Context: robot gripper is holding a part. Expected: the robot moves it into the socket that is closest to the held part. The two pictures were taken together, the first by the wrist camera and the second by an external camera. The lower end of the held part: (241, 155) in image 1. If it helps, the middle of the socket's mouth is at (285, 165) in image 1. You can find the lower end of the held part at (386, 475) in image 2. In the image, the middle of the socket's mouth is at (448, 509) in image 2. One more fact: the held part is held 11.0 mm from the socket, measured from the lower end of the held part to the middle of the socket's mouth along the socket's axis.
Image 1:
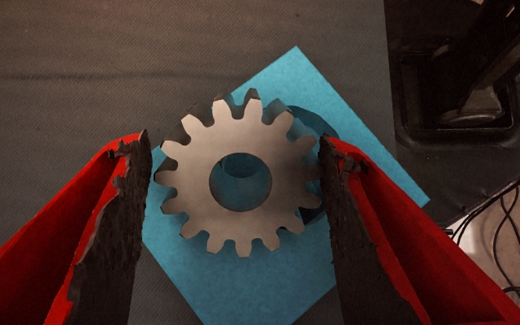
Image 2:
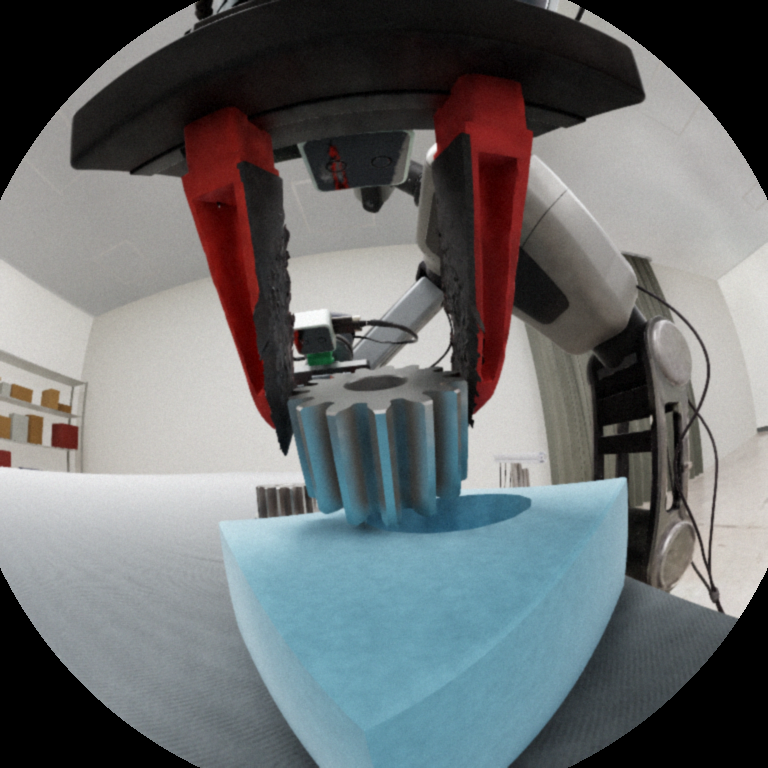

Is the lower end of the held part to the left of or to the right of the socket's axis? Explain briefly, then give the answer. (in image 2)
Leading end at (386, 475), socket at (448, 509)
Gap along the axis ≈ 11.0 mm
Pushed straight in, it lands at (390, 515)
Its miss has a component of 58.8 px to the left
Scale that way ≈ 3.77 px/mm
Offset = 58.8 / 3.77 = 15.6 mm
Answer: Left
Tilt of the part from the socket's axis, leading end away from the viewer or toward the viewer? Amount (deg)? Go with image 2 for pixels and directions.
28° away
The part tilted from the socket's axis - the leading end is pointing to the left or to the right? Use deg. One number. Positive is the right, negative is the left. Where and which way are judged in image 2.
-1
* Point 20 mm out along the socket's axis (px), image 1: (294, 152)
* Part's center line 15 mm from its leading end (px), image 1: (240, 169)
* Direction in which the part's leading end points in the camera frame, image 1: [-0.05, -0.29, 0.96]
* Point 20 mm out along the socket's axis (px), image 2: (441, 436)
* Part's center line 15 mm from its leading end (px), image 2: (380, 423)
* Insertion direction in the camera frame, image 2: [0.09, 0.97, -0.24]
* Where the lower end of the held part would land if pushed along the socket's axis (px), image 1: (241, 162)
